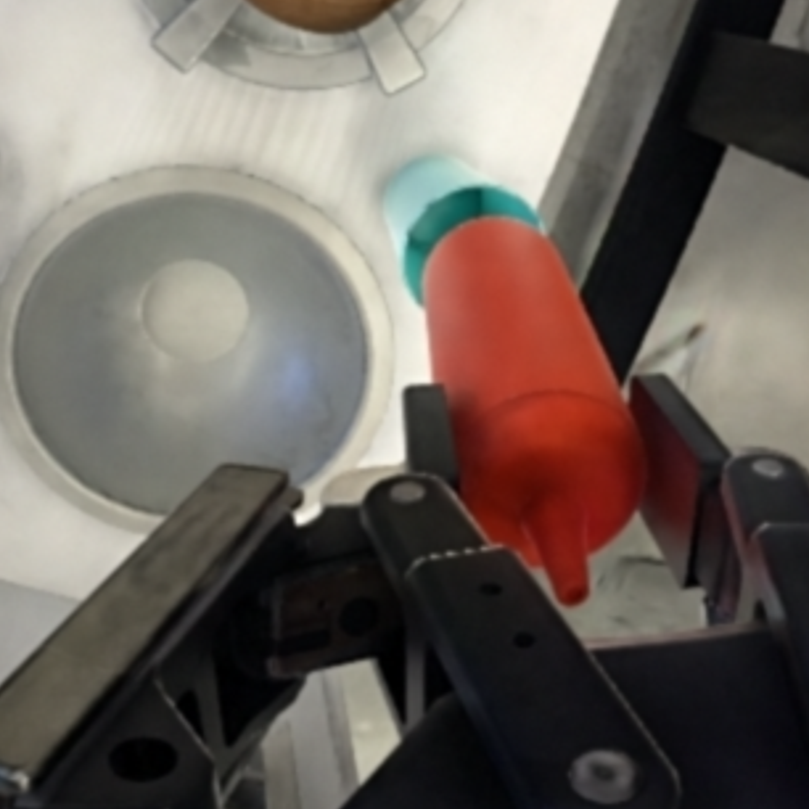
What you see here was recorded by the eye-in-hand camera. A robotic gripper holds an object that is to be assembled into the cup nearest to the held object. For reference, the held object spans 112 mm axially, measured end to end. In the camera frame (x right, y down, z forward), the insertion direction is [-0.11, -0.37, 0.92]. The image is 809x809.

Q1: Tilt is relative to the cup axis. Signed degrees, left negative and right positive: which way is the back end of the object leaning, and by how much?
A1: -8°
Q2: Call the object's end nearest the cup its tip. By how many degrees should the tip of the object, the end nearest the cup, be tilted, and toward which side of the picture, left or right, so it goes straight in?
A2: 8° to the left
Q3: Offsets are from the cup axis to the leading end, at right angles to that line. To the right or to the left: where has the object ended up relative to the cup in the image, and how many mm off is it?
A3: To the left, 15.5 mm
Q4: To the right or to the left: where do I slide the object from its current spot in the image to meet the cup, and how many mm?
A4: To the right, 15.5 mm
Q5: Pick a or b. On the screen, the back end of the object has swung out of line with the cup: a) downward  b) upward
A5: a
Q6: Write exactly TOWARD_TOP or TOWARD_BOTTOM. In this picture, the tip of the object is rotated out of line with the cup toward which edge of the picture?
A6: TOWARD_TOP
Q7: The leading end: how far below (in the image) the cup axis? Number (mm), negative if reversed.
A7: -19.2
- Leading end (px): (492, 281)
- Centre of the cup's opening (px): (475, 257)
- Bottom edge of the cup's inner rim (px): (471, 324)
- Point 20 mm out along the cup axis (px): (491, 277)
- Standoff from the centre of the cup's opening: 75.3 mm
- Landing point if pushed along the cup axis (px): (430, 200)
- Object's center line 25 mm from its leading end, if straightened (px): (522, 319)
